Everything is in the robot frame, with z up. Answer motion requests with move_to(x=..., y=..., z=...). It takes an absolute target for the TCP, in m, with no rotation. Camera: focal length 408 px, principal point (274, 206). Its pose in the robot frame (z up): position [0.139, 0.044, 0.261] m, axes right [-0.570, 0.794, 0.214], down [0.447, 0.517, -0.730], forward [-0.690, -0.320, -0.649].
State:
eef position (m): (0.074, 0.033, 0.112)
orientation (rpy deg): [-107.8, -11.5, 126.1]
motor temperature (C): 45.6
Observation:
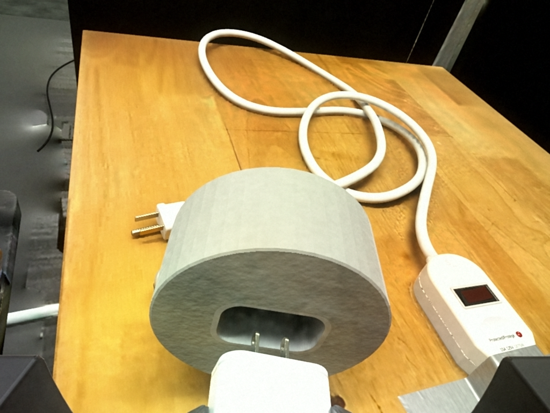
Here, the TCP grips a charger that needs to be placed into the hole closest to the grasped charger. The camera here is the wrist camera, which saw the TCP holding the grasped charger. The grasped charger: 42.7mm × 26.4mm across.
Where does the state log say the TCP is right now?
(0.074, 0.033, 0.112)
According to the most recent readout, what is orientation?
[-107.8, -11.5, 126.1]
